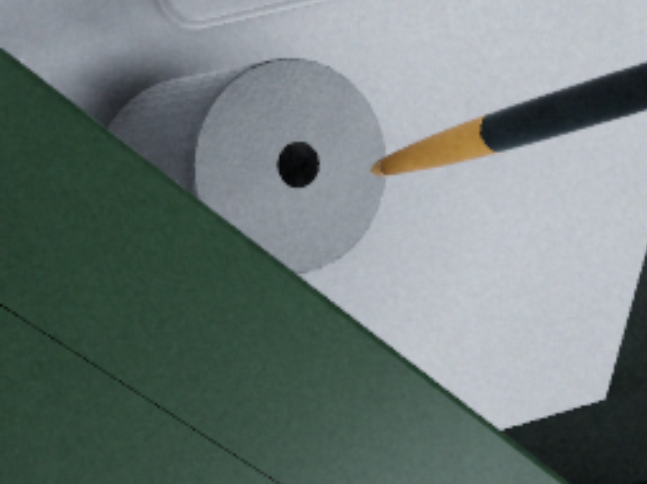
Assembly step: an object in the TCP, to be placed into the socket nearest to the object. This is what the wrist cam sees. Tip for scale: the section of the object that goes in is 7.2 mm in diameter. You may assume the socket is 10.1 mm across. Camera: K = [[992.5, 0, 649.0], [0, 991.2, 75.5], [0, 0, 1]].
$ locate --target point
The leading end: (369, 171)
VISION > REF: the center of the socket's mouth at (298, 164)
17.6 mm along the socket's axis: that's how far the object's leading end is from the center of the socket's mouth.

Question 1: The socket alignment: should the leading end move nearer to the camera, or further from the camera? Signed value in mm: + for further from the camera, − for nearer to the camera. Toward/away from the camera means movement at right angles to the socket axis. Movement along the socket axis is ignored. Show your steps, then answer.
Leading end at (369, 171), socket at (298, 164)
Gap along the axis ≈ 17.6 mm
Pushed straight in, it lands at (321, 174)
Its miss has a component of 22.2 px further from the camera
Scale that way ≈ 4.09 px/mm
Offset = 22.2 / 4.09 = 5.4 mm
Final answer: -5.4

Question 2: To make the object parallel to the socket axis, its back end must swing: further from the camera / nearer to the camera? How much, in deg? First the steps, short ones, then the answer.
If it were straight, the object would be seen about 36° from end-on
It's seen about 33° from end-on
Its back end leans 36 - 33 = 3° nearer to the camera, so its leading end points further from the camera
Final answer: 3° further

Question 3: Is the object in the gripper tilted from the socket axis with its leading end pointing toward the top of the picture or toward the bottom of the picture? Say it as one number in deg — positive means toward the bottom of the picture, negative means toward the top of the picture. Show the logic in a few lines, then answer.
Leading end at (369, 171)
50 mm back along its center line: (524, 124)
If it were straight, that would be at (539, 160)
The difference has a component of 37.2 px toward the top of the picture
At about 5.64 px/mm, that's 37.2 / 5.64 = 6.6 mm
Its back end leans asin(6.6 / 50) = 8° that way, so its leading end points toward the bottom of the picture
Final answer: 8
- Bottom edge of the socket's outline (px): (299, 188)
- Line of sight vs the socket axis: 32°
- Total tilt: 8°
